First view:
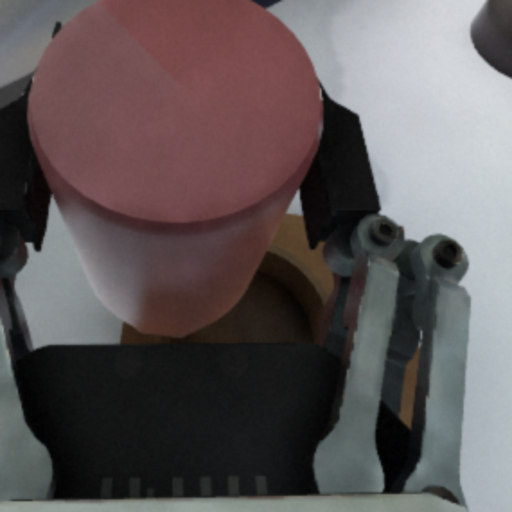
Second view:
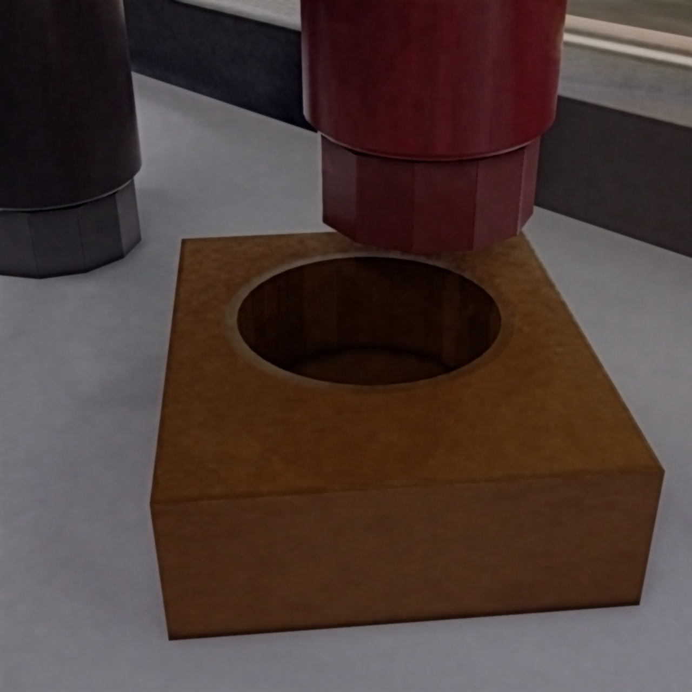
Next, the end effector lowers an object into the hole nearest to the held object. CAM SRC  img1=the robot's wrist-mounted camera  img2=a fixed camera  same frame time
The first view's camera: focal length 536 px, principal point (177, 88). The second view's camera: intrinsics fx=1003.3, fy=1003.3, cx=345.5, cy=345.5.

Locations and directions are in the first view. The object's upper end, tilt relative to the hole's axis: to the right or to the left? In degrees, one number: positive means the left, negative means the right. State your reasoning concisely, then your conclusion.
Leading end at (169, 260)
50 mm back along its center line: (171, 217)
If it were straight, that would be at (169, 218)
The difference has a component of 1.9 px to the right
At about 2.87 px/mm, that's 1.9 / 2.87 = 0.7 mm
Its upper end leans asin(0.7 / 50) = 1° that way, so its leading end points to the left
=> -1

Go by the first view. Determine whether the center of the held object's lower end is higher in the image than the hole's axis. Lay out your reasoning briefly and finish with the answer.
Leading end at (169, 260), hole at (249, 327)
Gap along the axis ≈ 13.6 mm
Pushed straight in, it lands at (169, 269)
Its miss has a component of 57.1 px toward the top of the picture
Scale that way ≈ 2.41 px/mm
Offset = 57.1 / 2.41 = 23.7 mm
=> Yes
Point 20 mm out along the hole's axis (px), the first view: (255, 317)
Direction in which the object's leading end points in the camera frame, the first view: [-0.02, 0.57, 0.82]
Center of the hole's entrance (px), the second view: (368, 313)
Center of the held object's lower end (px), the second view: (424, 206)
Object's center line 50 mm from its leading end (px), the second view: (431, 27)
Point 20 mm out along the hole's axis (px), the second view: (368, 243)
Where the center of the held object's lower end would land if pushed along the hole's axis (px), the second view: (422, 250)
